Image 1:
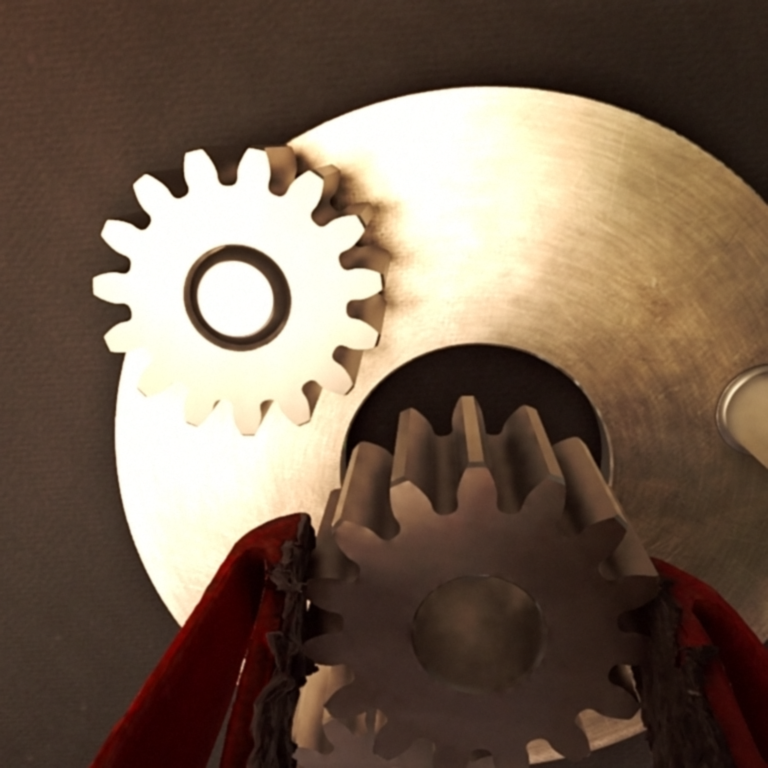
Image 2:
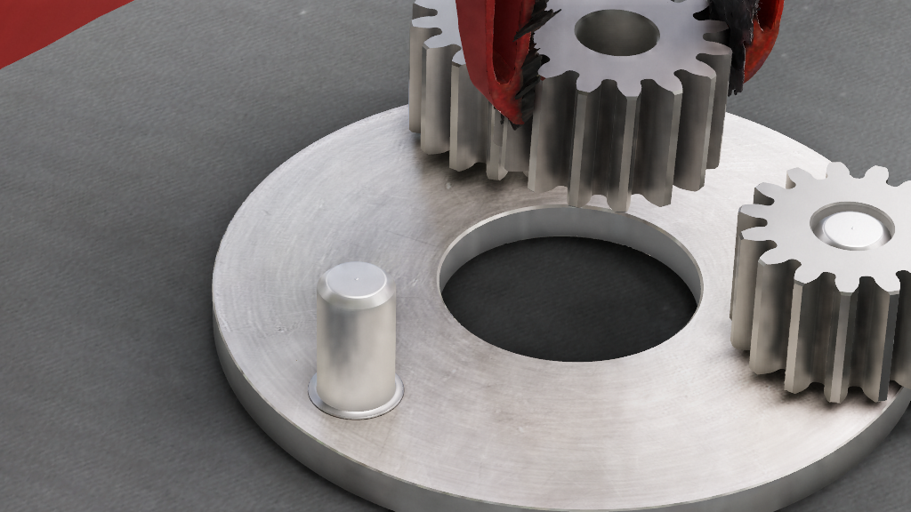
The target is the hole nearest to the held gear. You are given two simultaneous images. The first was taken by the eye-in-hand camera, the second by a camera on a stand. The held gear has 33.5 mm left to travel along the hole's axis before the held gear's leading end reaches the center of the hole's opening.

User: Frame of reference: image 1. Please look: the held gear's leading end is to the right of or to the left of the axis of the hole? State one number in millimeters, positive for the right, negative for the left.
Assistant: -2.4
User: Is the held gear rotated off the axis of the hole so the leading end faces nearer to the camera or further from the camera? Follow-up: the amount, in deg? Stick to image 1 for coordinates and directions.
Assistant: further, 1 degree
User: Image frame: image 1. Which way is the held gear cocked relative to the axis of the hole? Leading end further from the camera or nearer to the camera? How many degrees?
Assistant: further, 1 degree
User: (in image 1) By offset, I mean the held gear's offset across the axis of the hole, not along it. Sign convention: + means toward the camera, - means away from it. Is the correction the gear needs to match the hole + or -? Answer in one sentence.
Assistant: The correction is -.
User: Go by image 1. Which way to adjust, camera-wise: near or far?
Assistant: Far.
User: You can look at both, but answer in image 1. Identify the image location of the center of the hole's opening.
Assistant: (475, 474)
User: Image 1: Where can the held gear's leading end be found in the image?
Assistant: (469, 534)
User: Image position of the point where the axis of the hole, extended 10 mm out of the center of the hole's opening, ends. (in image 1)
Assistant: (479, 497)
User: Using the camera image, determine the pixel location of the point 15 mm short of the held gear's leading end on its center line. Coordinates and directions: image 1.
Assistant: (474, 588)
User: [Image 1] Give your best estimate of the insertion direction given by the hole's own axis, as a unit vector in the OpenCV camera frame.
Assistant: [0.04, -0.30, 0.95]
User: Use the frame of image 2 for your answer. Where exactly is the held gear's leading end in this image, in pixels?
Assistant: (606, 146)
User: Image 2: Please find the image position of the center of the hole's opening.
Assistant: (570, 280)
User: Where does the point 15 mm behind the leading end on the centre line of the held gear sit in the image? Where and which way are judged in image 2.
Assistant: (612, 79)
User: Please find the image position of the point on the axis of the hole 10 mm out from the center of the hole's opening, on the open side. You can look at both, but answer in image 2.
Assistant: (572, 238)
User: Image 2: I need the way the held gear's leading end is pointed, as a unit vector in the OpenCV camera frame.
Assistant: [-0.05, 0.80, 0.59]
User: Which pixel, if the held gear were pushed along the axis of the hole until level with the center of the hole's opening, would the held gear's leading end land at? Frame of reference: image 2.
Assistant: (598, 291)
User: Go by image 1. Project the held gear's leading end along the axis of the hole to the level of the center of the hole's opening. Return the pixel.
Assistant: (458, 447)
